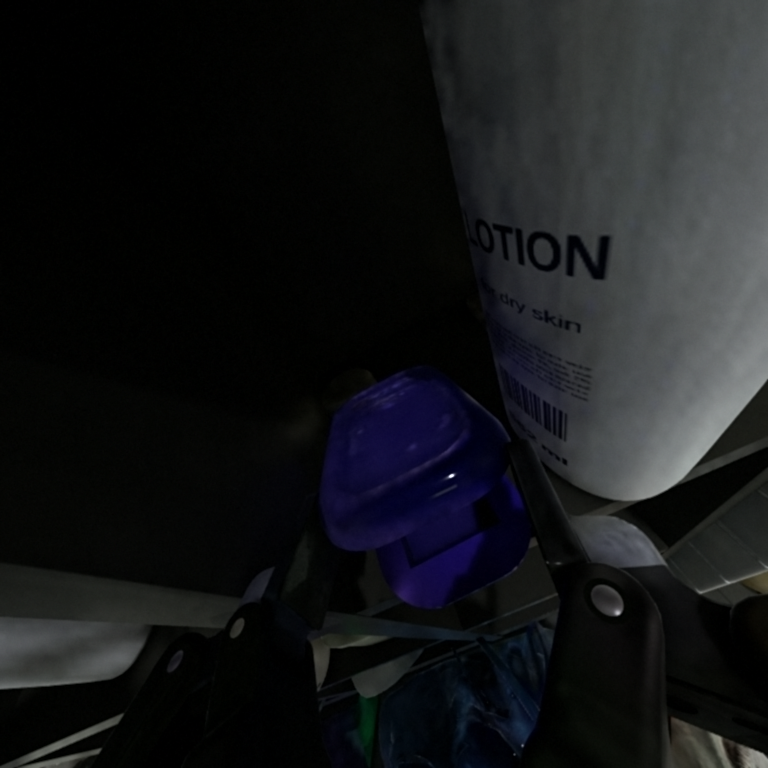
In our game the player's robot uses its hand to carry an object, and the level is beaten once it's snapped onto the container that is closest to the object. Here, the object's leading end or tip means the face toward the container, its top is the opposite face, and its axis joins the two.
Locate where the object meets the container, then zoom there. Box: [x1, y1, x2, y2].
[270, 260, 710, 700]
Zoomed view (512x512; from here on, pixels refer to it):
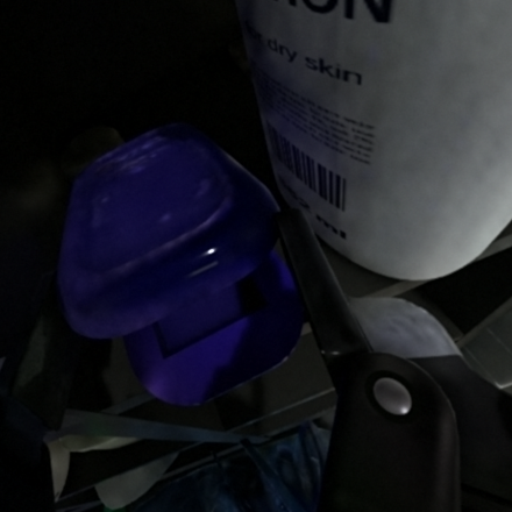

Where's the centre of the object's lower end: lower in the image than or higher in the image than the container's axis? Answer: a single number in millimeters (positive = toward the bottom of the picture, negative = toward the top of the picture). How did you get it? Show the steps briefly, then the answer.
Leading end at (149, 201), container at (176, 248)
Gap along the axis ≈ 35.0 mm
Pushed straight on, it lands at (176, 239)
Its miss has a component of 9.2 px toward the top of the picture
Scale that way ≈ 2.02 px/mm
Offset = 9.2 / 2.02 = 4.6 mm
Answer: -4.6

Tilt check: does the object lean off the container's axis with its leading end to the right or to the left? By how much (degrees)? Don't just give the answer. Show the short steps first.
Leading end at (149, 201)
10 mm back along its center line: (138, 181)
If it were straight, that would be at (139, 188)
The difference has a component of 2.2 px to the left
At about 2.47 px/mm, that's 2.2 / 2.47 = 0.9 mm
Its top leans asin(0.9 / 10) = 5° that way, so its leading end points to the right
Answer: Right, 5°

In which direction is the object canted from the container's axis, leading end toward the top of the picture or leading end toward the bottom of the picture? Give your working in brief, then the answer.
Leading end at (149, 201)
10 mm back along its center line: (138, 181)
If it were straight, that would be at (139, 188)
The difference has a component of 8.5 px toward the top of the picture
At about 2.13 px/mm, that's 8.5 / 2.13 = 4.0 mm
Its top leans asin(4.0 / 10) = 24° that way, so its leading end points toward the bottom of the picture
Answer: Down

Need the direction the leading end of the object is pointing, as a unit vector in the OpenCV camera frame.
[0.45, 0.84, 0.31]

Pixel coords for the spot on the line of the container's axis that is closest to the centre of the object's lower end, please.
(148, 212)
